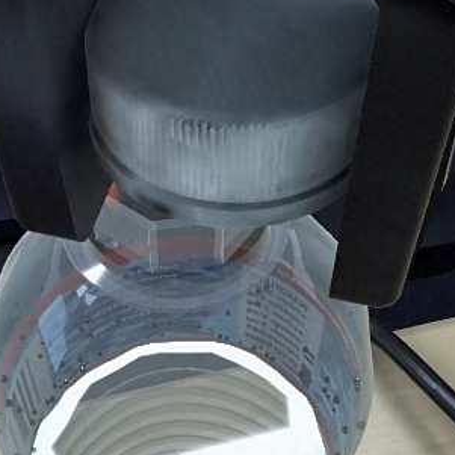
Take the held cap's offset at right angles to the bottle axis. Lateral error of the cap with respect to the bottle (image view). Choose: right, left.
Right
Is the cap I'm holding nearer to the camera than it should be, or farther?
It's nearer than it should be.
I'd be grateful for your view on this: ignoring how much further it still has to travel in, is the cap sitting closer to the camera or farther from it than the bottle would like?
closer
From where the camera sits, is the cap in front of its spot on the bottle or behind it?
in front
